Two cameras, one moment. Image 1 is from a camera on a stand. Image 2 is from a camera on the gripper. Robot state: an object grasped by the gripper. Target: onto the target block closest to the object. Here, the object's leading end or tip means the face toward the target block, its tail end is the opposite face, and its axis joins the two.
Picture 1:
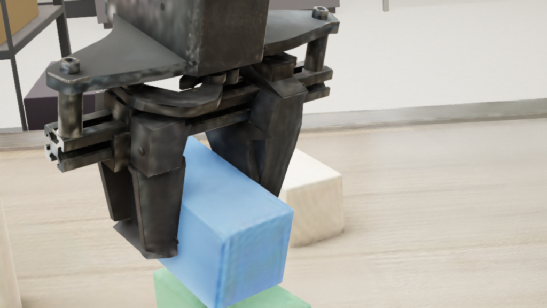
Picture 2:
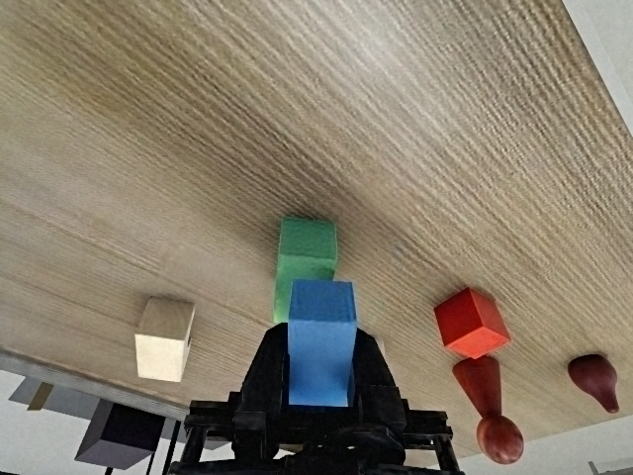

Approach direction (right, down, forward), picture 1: [0.06, 0.94, 0.34]
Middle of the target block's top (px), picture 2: [301, 295]
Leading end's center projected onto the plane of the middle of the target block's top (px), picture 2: [318, 300]
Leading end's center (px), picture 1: [194, 249]
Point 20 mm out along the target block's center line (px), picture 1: [222, 233]
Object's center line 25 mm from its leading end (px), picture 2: [318, 365]
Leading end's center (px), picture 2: [318, 326]
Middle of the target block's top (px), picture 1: [227, 286]
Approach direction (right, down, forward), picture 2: [0.00, -0.69, 0.73]
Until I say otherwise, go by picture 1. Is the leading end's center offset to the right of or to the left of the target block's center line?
Left
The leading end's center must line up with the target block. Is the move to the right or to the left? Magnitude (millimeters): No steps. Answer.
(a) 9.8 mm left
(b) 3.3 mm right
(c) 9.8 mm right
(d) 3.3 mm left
c
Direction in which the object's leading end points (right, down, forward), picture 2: [0.01, -0.48, 0.88]
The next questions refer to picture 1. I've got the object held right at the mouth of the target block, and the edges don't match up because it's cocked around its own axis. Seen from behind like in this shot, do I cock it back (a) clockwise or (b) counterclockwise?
a
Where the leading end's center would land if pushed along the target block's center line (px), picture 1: [199, 292]
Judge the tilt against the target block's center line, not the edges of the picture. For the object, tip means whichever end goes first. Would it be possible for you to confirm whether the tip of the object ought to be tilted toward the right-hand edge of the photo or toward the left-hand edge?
It ought to be tilted toward the right-hand edge.
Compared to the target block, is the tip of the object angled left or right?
Left.
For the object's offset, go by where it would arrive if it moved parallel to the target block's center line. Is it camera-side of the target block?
Yes.
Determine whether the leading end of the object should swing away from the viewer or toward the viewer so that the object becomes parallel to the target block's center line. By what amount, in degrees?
Toward, 11°
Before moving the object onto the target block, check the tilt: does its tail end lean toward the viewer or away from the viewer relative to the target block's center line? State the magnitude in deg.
Toward, 11°
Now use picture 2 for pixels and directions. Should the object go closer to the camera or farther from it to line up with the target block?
Closer
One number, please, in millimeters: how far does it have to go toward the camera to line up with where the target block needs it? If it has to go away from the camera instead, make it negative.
+4.1 mm
